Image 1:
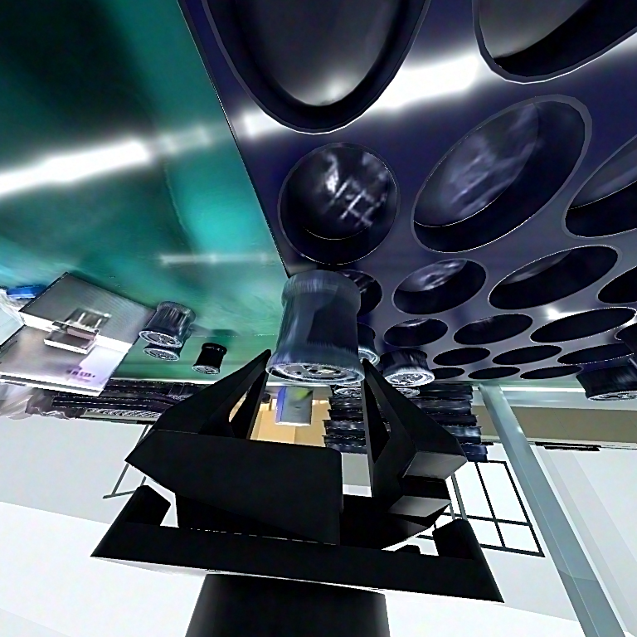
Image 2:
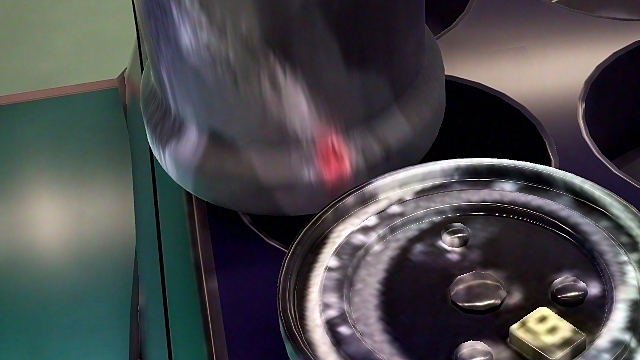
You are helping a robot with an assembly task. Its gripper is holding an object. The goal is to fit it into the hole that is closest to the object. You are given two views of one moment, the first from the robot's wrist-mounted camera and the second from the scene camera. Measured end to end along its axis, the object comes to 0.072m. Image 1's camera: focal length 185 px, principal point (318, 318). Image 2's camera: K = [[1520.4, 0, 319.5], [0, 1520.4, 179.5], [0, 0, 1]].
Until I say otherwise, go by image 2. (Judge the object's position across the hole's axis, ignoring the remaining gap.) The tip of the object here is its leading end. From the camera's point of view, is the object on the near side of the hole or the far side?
The far side.
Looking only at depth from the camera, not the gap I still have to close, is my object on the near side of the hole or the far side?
It's on the far side.
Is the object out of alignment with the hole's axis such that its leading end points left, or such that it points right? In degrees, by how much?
Right, 1.3 deg
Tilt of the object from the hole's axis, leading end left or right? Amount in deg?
Right, 1.3 deg
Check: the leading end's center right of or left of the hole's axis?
Left
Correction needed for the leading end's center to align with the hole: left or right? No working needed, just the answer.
Right
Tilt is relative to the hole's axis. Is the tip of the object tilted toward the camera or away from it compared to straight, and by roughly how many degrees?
Away from the camera, 6.5°
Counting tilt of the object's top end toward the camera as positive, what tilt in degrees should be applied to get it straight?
-6.5°
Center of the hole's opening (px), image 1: (343, 298)
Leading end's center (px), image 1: (321, 295)
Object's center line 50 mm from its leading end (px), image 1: (317, 347)
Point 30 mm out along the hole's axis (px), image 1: (344, 323)
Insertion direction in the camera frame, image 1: [0.06, -0.82, 0.57]
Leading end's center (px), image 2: (295, 110)
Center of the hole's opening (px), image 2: (391, 163)
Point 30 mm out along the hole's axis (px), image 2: (386, 56)
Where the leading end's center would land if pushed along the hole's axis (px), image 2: (298, 137)
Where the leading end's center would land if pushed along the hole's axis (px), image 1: (321, 289)
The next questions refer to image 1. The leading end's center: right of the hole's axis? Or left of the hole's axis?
Left
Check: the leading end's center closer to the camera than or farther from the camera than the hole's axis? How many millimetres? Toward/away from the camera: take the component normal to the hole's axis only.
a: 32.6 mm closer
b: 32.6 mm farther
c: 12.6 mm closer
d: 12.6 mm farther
c
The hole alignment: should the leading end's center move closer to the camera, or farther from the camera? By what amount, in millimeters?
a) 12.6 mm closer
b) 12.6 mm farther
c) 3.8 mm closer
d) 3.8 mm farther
b
